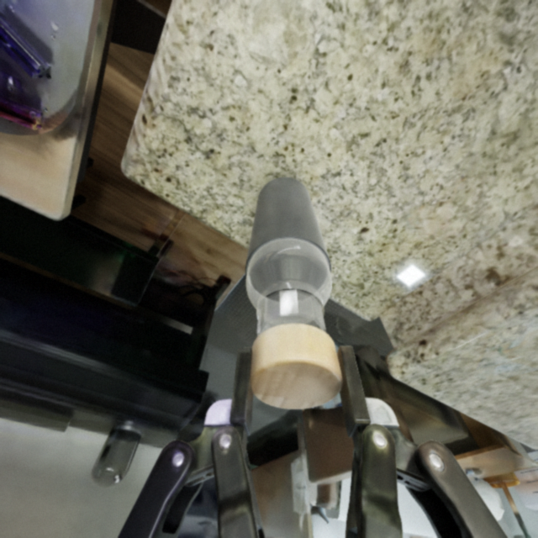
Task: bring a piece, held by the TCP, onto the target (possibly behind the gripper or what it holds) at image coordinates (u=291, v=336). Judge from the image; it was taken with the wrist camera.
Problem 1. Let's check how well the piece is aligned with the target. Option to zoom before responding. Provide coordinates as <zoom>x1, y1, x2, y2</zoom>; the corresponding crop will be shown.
<zoom>240, 290, 360, 410</zoom>
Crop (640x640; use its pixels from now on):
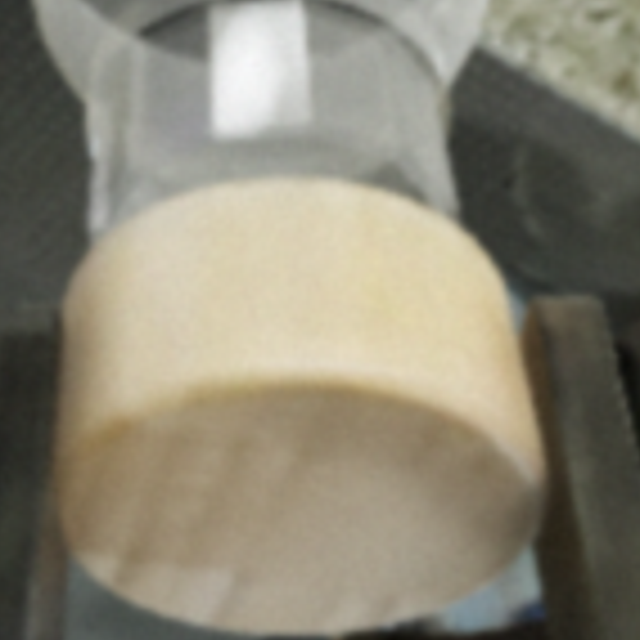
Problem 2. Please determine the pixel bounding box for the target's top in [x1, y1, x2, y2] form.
[90, 124, 459, 358]
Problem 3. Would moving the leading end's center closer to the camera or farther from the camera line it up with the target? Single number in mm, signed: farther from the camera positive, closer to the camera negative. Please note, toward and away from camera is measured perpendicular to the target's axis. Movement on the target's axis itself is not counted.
-2.6
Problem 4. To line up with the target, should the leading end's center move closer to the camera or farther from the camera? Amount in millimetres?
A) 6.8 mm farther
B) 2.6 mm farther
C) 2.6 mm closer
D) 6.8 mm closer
C
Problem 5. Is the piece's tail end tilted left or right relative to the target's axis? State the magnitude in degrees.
0 deg
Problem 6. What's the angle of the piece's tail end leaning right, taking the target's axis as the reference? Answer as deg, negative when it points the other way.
0
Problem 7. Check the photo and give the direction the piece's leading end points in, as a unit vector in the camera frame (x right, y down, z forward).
[0.02, -0.58, 0.81]
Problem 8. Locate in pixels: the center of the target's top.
[273, 249]
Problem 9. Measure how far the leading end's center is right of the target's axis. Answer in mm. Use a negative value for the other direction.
0.5
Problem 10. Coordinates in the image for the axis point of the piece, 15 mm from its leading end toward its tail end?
[290, 446]
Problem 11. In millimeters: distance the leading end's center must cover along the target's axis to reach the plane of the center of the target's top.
8.1 mm
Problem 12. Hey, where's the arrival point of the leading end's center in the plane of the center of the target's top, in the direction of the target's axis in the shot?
[278, 263]
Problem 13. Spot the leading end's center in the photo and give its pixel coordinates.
[282, 322]
